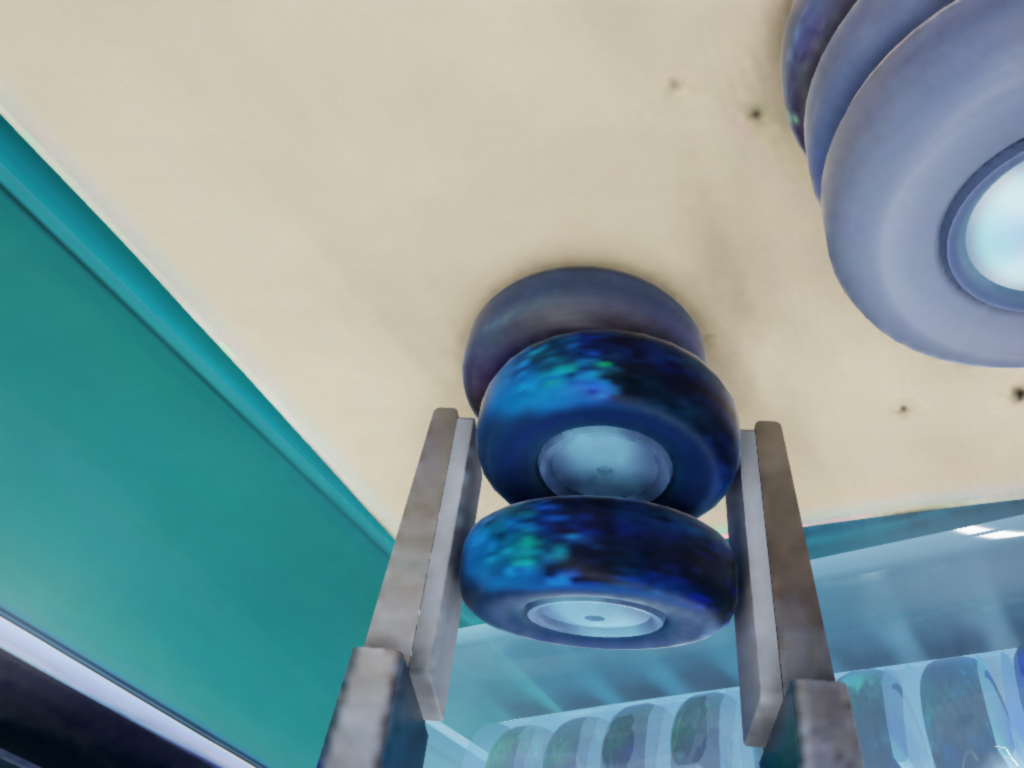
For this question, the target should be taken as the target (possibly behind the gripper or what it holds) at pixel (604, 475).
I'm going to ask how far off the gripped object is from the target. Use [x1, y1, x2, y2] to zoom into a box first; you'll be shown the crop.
[340, 250, 790, 700]
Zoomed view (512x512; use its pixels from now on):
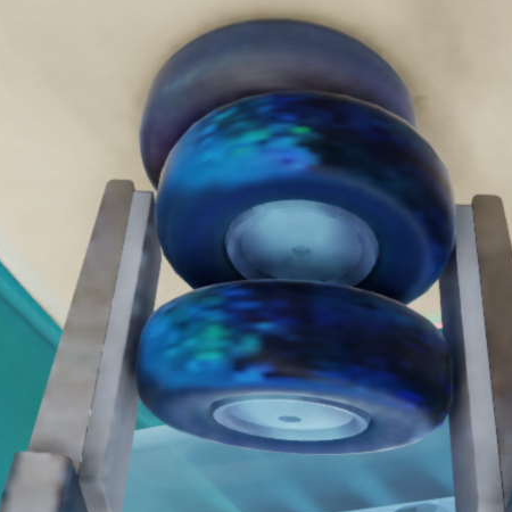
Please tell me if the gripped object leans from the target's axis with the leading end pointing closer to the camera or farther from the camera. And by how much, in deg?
14° closer
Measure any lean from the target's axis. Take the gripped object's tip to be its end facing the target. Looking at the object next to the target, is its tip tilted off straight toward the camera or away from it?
Its tip is tilted off toward the camera.
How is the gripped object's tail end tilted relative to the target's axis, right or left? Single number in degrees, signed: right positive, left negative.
+1
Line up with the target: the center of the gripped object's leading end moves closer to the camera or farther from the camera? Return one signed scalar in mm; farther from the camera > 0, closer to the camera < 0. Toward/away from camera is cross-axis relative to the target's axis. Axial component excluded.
-7.6
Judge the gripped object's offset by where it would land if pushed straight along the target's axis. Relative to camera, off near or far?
Far
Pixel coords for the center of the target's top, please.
[300, 256]
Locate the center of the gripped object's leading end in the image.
[294, 326]
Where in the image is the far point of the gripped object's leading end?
[291, 369]
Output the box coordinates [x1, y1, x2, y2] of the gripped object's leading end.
[155, 271, 438, 369]
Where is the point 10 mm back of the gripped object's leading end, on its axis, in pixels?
[291, 394]
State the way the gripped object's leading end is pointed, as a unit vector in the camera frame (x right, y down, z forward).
[0.09, -0.87, 0.48]
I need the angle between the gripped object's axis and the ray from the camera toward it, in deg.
70
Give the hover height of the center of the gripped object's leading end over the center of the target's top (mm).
6.9
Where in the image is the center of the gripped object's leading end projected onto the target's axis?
[298, 296]
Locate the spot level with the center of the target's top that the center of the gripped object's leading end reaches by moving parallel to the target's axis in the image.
[297, 287]
